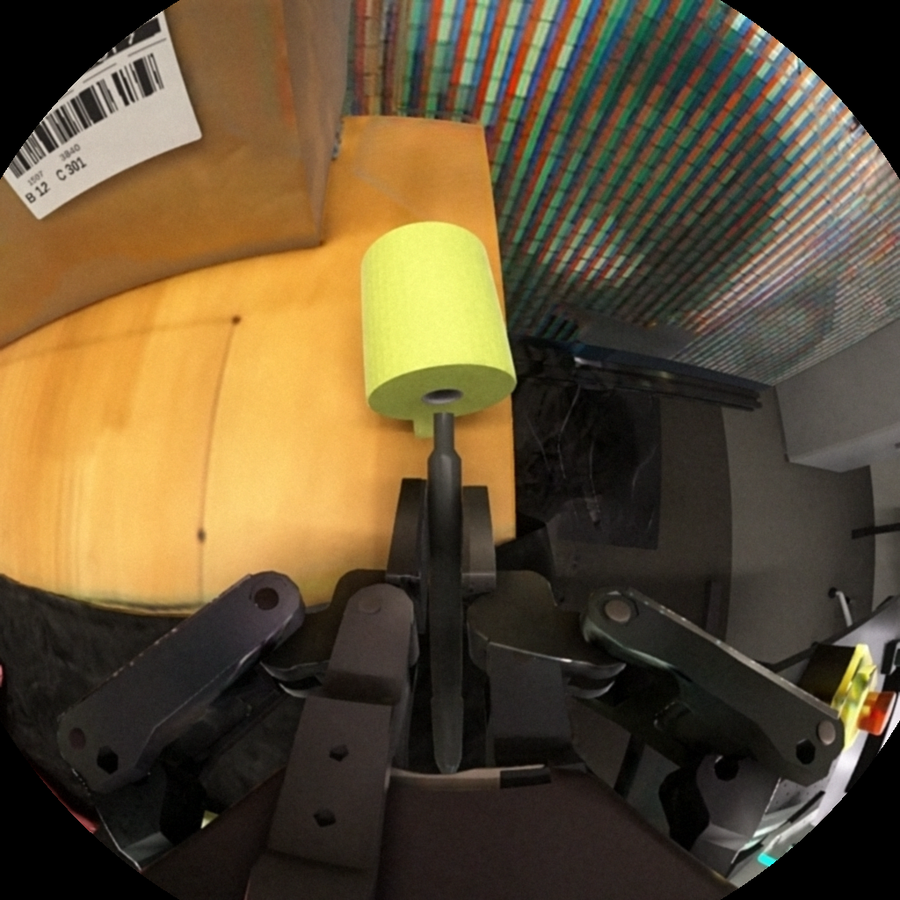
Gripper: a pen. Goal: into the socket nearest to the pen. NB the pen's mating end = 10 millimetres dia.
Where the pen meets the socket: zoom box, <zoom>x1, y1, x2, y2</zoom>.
<zoom>380, 360, 550, 530</zoom>
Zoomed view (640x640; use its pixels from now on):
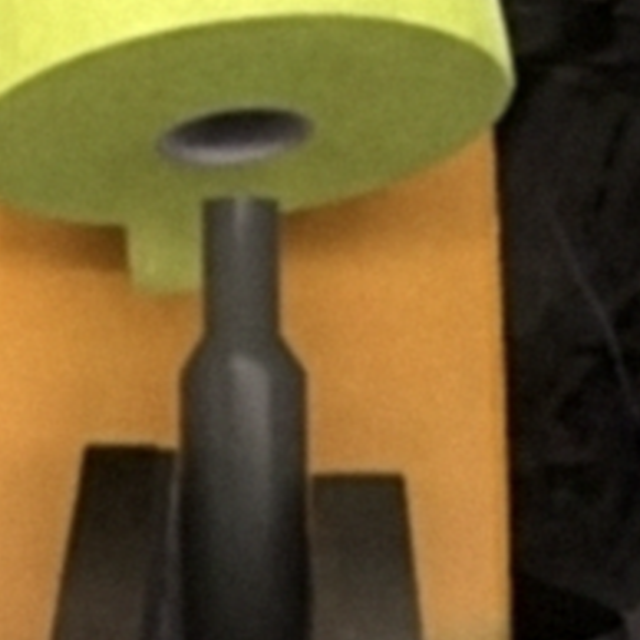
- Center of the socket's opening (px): [235, 138]
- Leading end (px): [240, 201]
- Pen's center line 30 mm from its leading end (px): [243, 596]
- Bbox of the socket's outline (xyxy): [161, 109, 308, 164]
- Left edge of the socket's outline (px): [161, 148]
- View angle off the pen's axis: 83.5°
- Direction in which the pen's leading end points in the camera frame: [-0.01, -1.00, 0.01]
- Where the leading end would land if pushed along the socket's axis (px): [231, 135]
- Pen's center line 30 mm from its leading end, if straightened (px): [294, 599]

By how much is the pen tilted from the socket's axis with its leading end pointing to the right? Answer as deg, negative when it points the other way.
+7.3

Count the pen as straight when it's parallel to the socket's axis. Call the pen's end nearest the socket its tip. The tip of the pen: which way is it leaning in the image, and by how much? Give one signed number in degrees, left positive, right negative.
-7.3°

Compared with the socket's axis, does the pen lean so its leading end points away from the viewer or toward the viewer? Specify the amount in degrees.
Toward, 11.1°

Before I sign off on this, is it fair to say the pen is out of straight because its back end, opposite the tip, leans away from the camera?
Yes
